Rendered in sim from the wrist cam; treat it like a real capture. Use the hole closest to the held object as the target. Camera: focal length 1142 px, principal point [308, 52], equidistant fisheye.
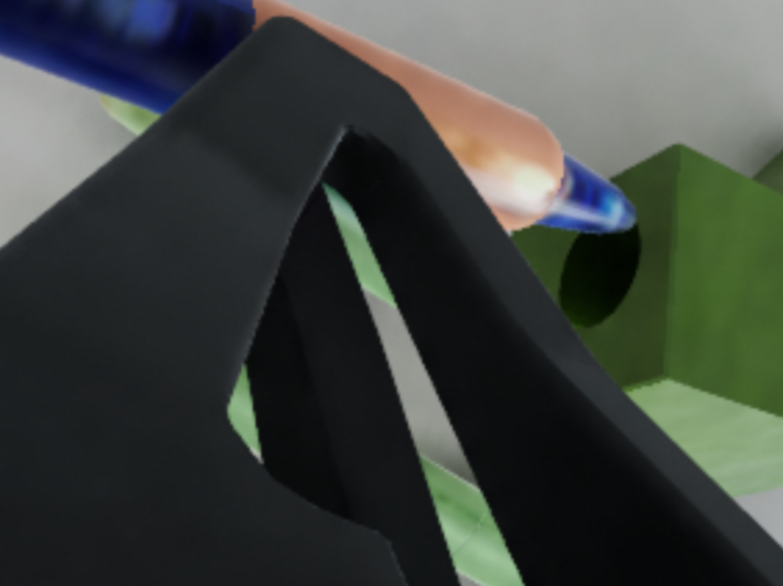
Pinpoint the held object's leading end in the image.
[626, 217]
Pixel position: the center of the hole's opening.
[598, 267]
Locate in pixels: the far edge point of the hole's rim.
[567, 253]
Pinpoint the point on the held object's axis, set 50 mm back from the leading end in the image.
[250, 72]
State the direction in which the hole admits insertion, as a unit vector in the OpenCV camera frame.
[0.87, 0.39, 0.29]
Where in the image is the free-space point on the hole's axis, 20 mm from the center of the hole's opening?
[459, 210]
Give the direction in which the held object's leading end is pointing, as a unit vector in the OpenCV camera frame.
[0.81, 0.33, 0.48]
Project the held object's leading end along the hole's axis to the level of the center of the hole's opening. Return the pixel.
[644, 225]
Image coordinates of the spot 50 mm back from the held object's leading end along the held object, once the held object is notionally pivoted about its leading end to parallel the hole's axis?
[224, 39]
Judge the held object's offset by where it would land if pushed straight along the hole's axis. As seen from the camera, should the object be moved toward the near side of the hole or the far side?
far
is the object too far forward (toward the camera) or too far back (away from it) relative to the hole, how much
too far forward, 5.1 mm
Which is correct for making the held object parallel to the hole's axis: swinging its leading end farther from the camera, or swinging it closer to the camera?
Closer
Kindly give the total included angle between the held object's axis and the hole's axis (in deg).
12°
